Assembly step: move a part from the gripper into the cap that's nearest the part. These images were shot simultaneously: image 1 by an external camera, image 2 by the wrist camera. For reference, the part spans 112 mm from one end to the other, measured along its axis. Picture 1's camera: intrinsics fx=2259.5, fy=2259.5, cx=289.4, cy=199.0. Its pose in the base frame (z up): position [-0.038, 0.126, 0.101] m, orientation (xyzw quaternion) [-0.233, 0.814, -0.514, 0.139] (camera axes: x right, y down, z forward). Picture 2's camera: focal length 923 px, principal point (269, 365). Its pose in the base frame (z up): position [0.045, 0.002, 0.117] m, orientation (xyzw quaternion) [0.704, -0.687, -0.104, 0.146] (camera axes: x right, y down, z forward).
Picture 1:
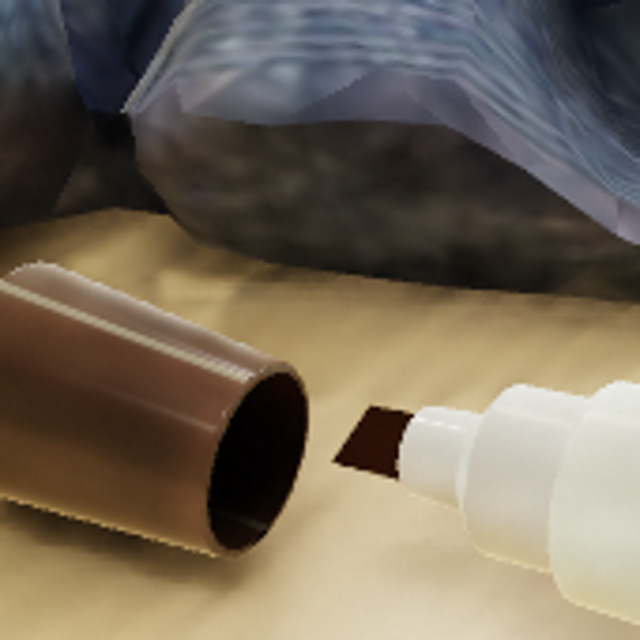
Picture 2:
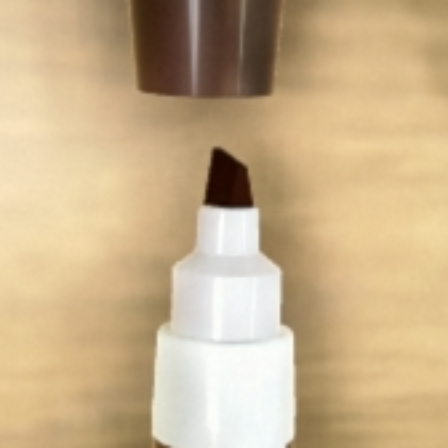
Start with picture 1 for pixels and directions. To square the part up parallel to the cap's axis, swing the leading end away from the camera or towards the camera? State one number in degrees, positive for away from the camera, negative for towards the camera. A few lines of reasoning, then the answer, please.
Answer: Leading end at (340, 439)
20 mm back along its center line: (586, 497)
If it were straight, that would be at (586, 521)
The difference has a component of 6.0 px towards the camera
At about 4.55 px/mm, that's 6.0 / 4.55 = 1.3 mm
Its tail end leans asin(1.3 / 20) = 4° that way, so its leading end points away from the camera
Answer: -4
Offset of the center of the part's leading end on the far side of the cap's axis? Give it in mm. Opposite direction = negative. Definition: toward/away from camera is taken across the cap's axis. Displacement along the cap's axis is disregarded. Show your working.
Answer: Picture 1: leading end at (340, 439), cap at (258, 461)
Picture 2: leading end at (227, 147), cap at (205, 92)
Let g be the gap along the axis, d the offset away from picture 1's camera, and s the offset downward in picture 1
s ≈ -3.5 mm
In picture 1 it looks 5.3 mm out along the axis: 0.9 g + 0.45 d + 0.01 s = 5.3
In picture 2 it looks 2.4 mm across the axis (right is positive): 0.81 d - 0.58 s = 2.4
Solving: g = 5.7 mm, d = 0.5 mm
Answer: 0.5
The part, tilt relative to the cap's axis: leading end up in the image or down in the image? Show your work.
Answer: Leading end at (340, 439)
20 mm back along its center line: (586, 497)
If it were straight, that would be at (586, 521)
The difference has a component of 22.7 px up in the image
At about 14.34 px/mm, that's 22.7 / 14.34 = 1.6 mm
Its tail end leans asin(1.6 / 20) = 5° that way, so its leading end points down in the image
Answer: Down
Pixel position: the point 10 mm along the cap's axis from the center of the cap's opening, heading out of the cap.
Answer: (374, 501)
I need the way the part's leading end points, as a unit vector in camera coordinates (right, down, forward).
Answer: [-0.85, -0.15, 0.51]
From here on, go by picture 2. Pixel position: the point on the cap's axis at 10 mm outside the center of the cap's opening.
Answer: (204, 182)
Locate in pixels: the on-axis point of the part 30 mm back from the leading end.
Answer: (221, 405)
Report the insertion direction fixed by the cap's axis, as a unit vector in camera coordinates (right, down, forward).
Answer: [0.03, -0.94, -0.35]
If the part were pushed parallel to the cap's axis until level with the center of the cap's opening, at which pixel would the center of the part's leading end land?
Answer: (227, 95)
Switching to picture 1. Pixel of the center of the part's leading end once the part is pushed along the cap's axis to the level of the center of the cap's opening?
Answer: (276, 417)
